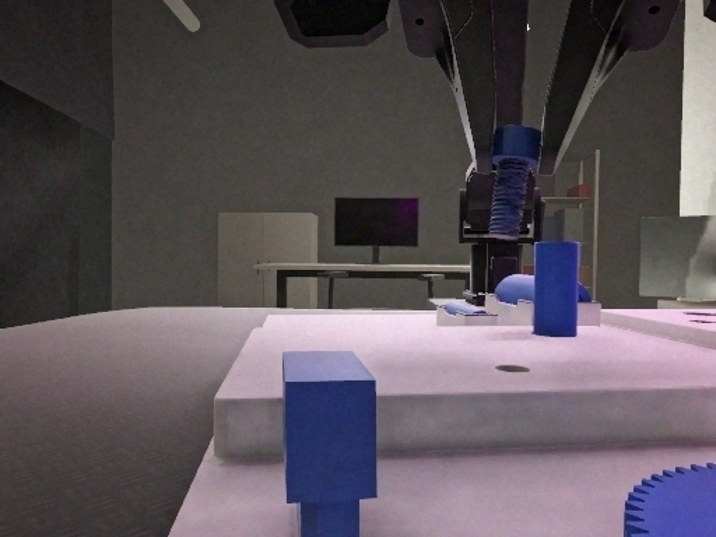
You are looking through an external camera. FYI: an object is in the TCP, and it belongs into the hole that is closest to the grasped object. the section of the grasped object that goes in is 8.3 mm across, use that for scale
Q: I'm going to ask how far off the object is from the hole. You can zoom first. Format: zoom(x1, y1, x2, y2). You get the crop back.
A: zoom(330, 120, 670, 460)
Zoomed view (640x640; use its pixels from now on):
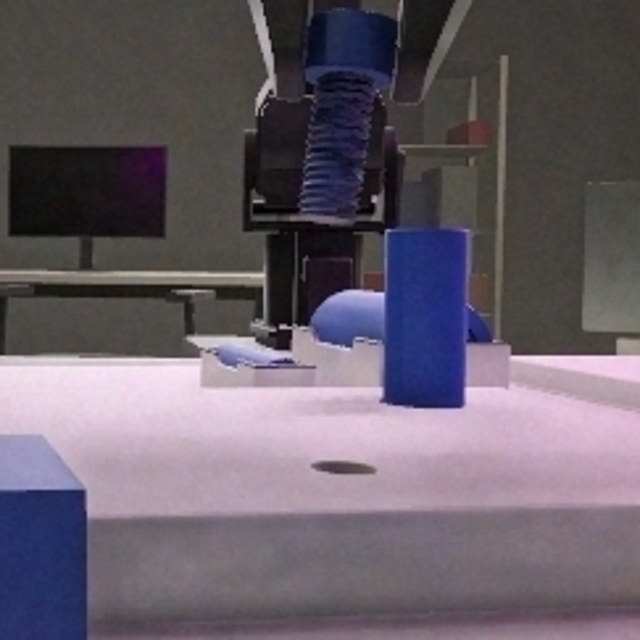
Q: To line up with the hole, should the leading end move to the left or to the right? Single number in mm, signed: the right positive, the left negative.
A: +3
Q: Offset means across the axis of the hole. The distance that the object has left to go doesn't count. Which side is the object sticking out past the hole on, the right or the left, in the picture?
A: left
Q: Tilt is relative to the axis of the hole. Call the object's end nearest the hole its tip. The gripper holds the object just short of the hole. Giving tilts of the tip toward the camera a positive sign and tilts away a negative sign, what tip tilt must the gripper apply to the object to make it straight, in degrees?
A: -5.9°
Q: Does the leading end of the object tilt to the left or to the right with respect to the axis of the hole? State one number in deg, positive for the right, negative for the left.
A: -7.3
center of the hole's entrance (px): (344, 467)
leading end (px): (326, 219)
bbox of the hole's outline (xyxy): [311, 460, 377, 474]
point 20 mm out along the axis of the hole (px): (346, 327)
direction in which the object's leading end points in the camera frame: [-0.16, 0.99, -0.04]
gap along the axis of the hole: 35 mm
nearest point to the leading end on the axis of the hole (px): (348, 220)
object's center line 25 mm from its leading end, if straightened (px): (329, 41)
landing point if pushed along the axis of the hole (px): (322, 468)
